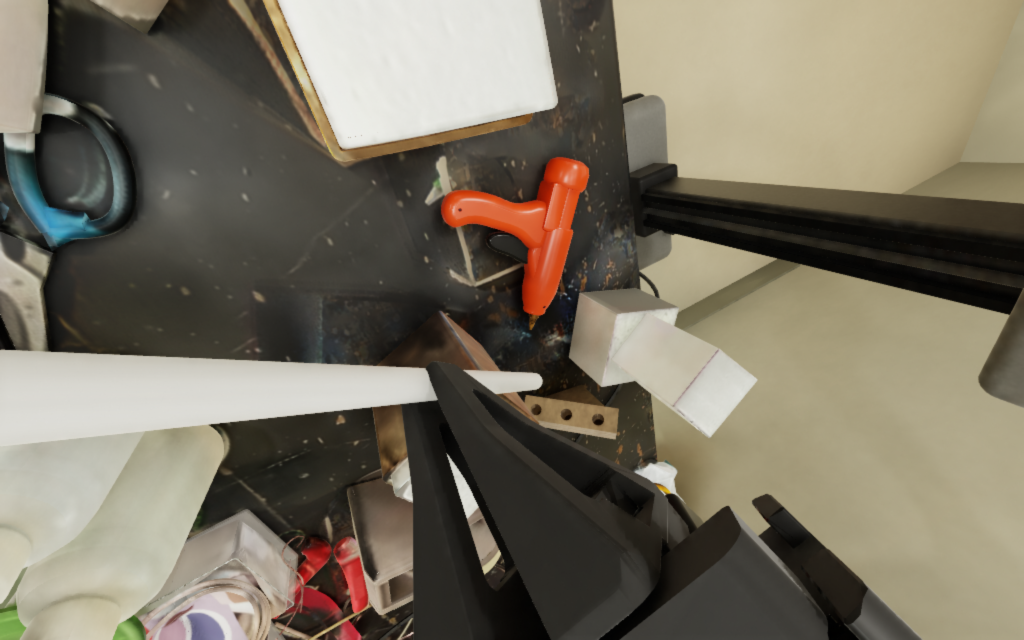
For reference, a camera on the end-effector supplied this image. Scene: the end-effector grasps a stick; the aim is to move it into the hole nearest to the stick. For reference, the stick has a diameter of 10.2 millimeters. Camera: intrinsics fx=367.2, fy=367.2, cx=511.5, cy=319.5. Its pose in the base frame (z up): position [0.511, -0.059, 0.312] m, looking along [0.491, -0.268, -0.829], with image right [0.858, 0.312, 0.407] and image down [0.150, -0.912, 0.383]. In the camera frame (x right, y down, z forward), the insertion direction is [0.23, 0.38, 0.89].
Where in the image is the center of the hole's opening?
(566, 414)
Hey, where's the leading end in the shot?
(534, 381)
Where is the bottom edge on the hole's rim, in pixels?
(566, 420)
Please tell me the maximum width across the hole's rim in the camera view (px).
12 px
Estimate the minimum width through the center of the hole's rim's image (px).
11 px
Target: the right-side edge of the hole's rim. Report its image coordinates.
(572, 414)
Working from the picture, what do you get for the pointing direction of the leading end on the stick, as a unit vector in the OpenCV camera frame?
[0.34, 0.15, 0.93]
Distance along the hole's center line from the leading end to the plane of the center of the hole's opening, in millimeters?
Hard to tell when looking along the axis: about 133 to 171 mm. A side view would settle it.
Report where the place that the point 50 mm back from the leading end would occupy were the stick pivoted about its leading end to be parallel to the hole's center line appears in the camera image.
(517, 358)
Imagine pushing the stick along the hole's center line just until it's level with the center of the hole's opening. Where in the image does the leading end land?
(560, 414)
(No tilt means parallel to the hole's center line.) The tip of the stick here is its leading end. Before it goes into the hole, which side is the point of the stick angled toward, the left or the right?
It's angled toward the right.
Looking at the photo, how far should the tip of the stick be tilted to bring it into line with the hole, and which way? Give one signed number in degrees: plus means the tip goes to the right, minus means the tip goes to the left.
-7°
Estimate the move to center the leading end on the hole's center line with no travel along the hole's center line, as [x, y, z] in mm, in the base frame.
[4.0, 2.5, 3.0]
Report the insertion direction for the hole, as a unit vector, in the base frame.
[0.70, -0.51, -0.50]
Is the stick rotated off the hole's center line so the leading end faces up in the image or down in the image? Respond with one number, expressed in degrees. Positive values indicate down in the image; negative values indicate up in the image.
-13
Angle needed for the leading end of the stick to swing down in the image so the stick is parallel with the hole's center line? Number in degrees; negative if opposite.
+13
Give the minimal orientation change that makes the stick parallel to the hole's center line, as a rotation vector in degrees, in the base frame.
[-9, -1, -12]
